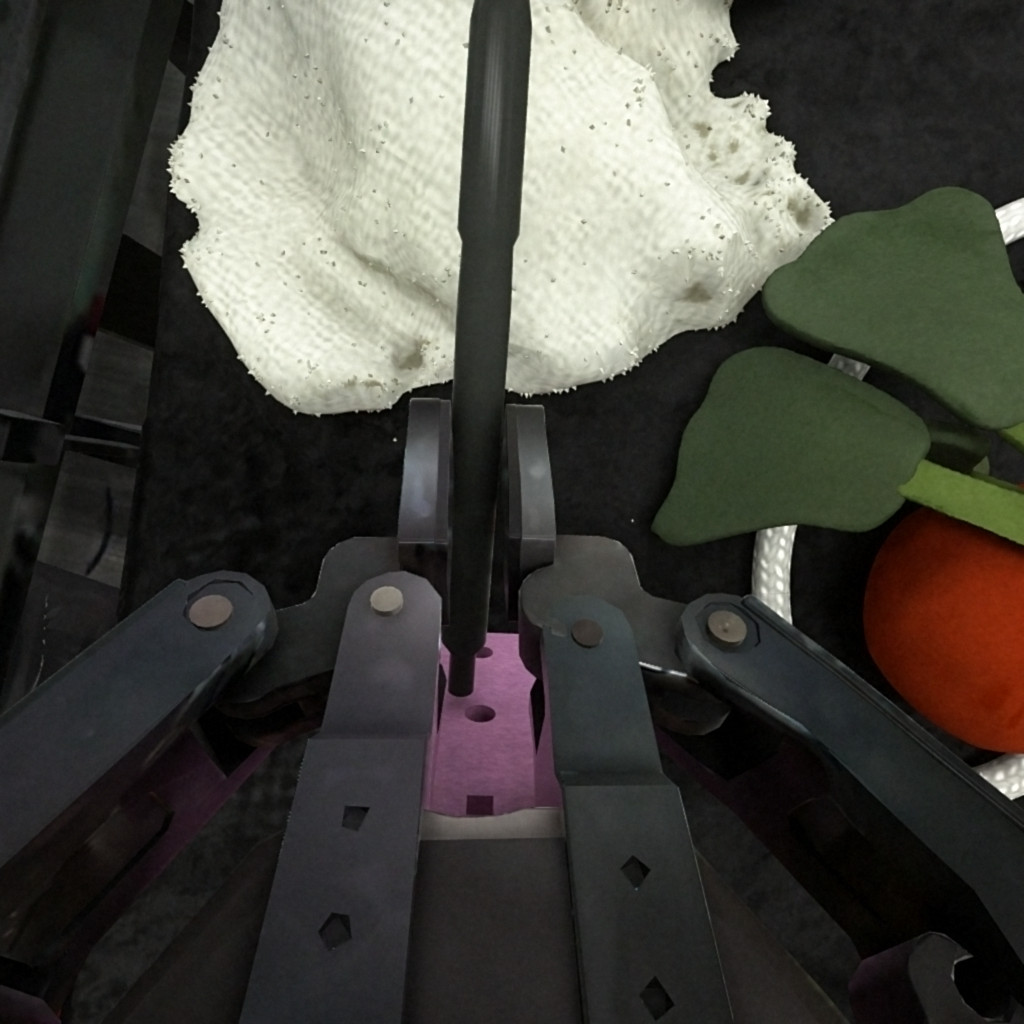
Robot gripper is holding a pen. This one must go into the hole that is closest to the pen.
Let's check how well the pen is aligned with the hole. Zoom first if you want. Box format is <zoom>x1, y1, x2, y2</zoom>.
<zoom>350, 580, 560, 790</zoom>
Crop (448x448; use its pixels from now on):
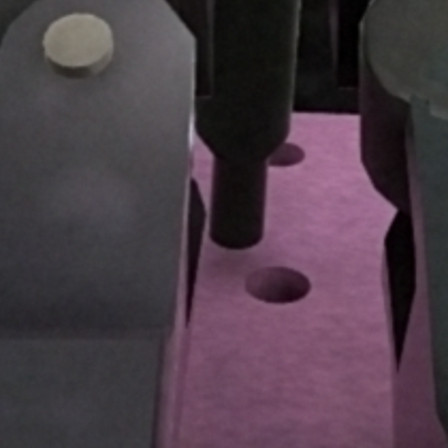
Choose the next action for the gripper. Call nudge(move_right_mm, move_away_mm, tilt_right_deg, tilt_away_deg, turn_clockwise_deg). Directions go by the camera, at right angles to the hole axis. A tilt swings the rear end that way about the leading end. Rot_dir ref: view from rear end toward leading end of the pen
nudge(4.8, -3.1, -1, 5, 0)
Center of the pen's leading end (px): (235, 232)
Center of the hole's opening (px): (277, 284)
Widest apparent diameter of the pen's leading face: 56 px
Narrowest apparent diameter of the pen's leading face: 34 px
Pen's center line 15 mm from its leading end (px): (243, 110)
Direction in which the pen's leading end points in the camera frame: [-0.08, 0.93, 0.35]
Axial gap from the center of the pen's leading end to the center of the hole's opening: 4.1 mm
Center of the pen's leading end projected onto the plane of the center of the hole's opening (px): (234, 266)
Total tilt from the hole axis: 5°
